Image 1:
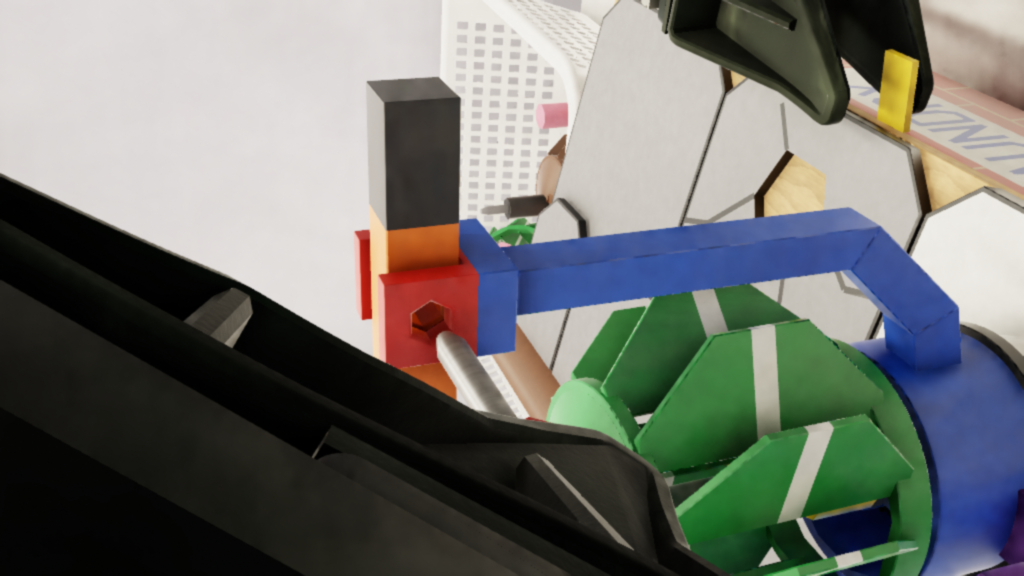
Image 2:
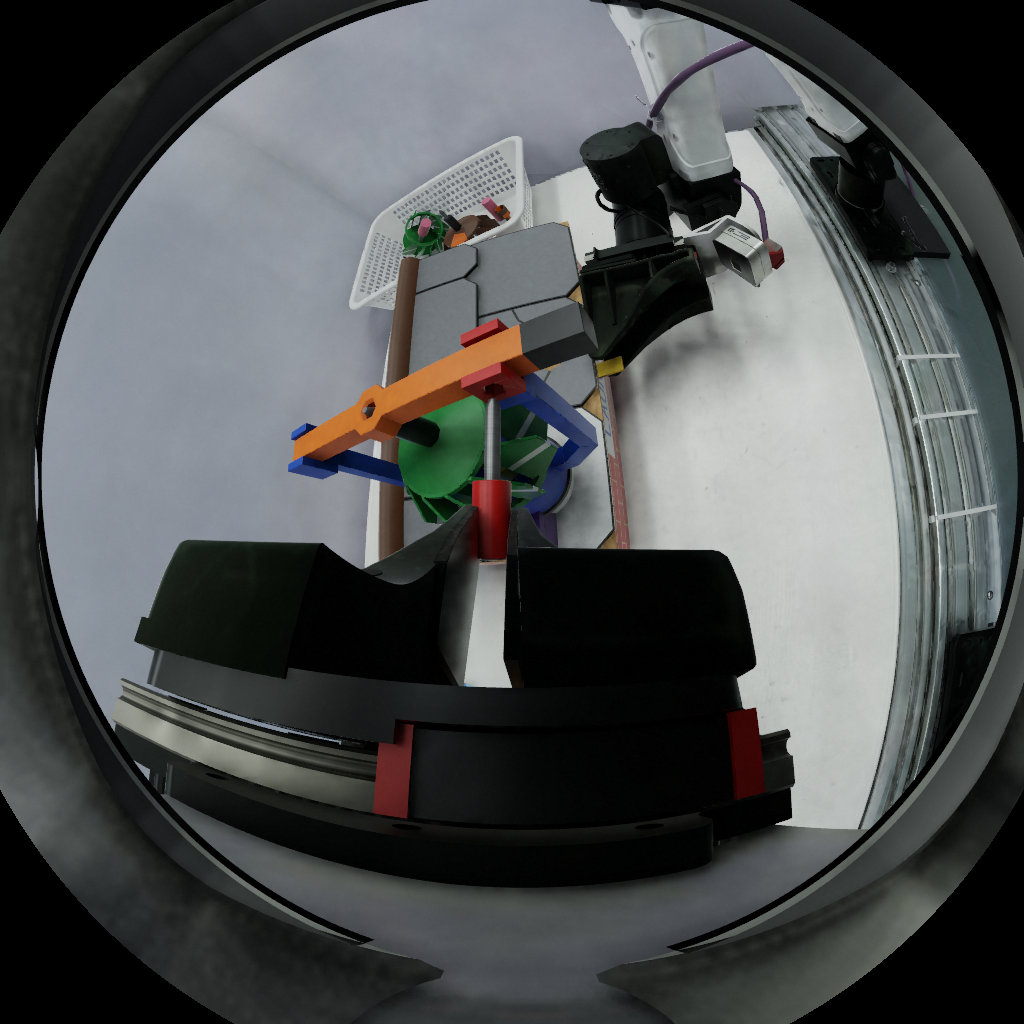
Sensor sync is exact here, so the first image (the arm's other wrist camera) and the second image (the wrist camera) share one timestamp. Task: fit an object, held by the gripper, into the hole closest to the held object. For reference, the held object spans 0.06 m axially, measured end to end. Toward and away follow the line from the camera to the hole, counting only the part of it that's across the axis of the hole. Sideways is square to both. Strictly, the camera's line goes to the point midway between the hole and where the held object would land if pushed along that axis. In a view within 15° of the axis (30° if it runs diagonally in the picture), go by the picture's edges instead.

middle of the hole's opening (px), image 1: [431, 323]
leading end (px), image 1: [444, 337]
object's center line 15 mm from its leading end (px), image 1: [476, 387]
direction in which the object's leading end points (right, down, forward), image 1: [-0.42, -0.55, 0.72]
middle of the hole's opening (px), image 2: [494, 389]
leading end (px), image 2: [493, 399]
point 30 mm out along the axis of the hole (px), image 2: [498, 463]
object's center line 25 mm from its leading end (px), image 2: [492, 463]
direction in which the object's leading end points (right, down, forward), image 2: [0.01, -1.00, 0.03]
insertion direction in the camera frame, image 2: [-0.07, -0.98, 0.20]
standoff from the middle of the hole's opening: 2.9 mm
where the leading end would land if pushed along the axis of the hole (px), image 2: [492, 392]
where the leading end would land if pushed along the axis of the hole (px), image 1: [439, 329]
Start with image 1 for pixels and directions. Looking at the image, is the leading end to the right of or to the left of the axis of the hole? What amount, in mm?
right, 0.6 mm
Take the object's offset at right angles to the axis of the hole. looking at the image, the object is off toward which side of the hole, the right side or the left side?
the right side
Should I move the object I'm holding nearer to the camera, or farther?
I should move it nearer.
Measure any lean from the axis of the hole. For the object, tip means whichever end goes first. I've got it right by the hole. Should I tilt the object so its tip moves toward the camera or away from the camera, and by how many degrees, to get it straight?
Tip away from the camera, 10°
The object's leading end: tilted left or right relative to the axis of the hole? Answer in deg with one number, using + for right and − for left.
-1
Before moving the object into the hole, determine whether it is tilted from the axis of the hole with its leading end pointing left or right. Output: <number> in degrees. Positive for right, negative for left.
-1
